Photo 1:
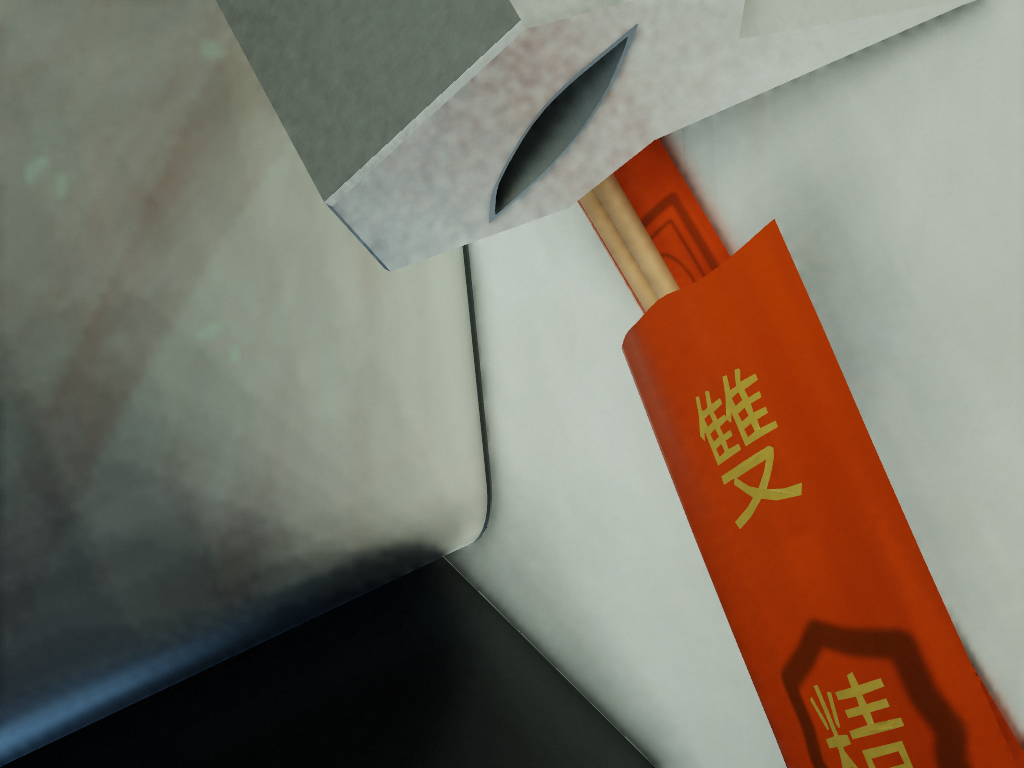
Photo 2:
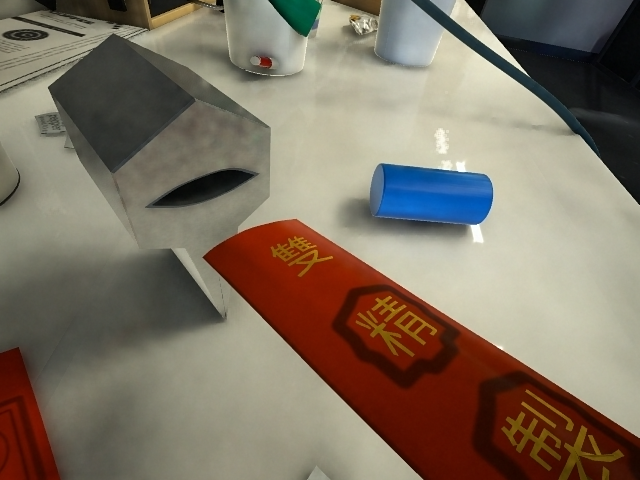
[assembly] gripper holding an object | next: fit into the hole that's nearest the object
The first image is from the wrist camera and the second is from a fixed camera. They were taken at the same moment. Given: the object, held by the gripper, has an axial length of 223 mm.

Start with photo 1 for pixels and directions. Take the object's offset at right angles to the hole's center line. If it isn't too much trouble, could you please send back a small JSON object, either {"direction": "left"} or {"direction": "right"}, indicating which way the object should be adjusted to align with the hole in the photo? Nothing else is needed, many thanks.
{"direction": "left"}

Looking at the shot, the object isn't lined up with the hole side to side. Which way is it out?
Right

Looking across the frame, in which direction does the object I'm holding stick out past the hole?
To the right.

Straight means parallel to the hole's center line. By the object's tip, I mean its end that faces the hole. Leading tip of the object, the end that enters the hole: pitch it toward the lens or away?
Toward the lens

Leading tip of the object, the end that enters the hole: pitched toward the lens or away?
Away

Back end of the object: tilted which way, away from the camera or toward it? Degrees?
Toward the camera, 7°

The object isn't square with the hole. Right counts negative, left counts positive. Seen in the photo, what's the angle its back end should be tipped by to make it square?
-8°
